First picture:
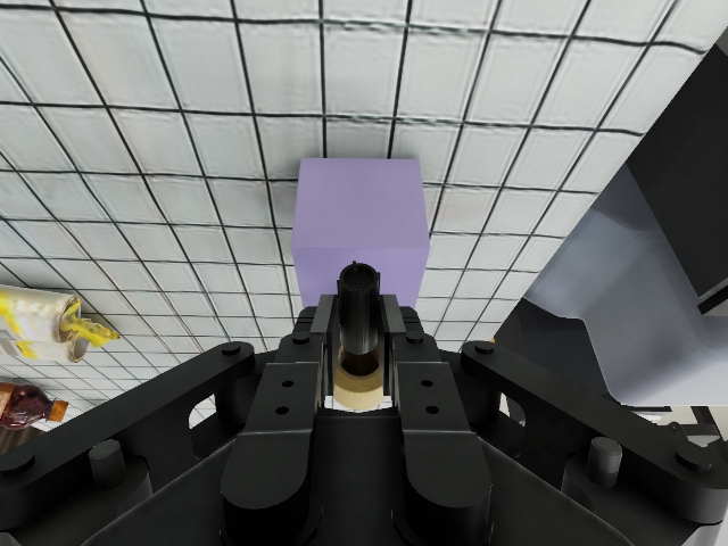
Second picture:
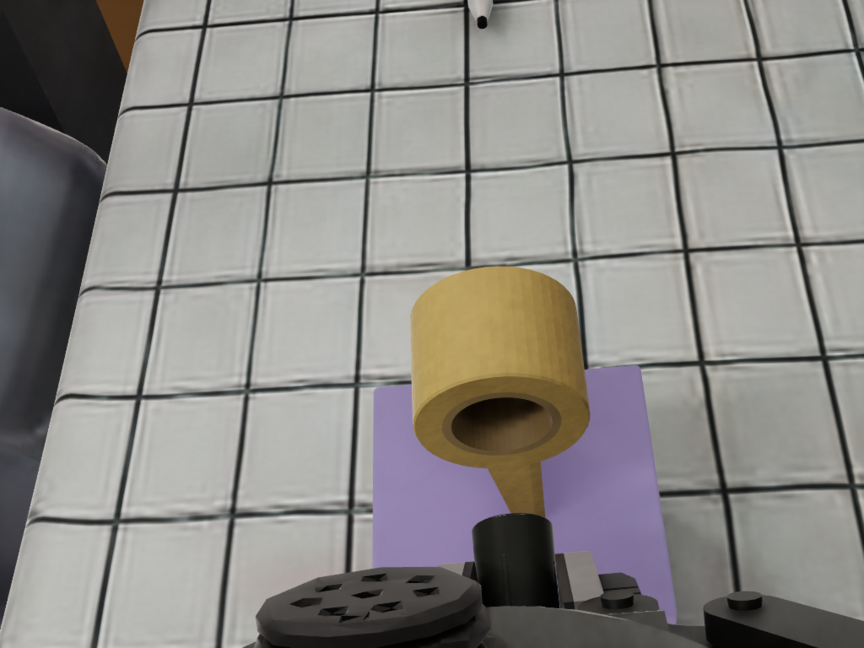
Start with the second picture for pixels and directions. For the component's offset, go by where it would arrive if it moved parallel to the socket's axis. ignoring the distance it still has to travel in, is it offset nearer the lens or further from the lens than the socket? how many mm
nearer the lens, 3.0 mm
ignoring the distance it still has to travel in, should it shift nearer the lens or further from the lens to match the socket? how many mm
further from the lens, 3.0 mm
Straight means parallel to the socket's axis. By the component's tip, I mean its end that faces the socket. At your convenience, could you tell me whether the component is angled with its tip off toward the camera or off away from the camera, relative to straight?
Toward
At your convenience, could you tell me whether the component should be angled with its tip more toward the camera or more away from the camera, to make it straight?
Away
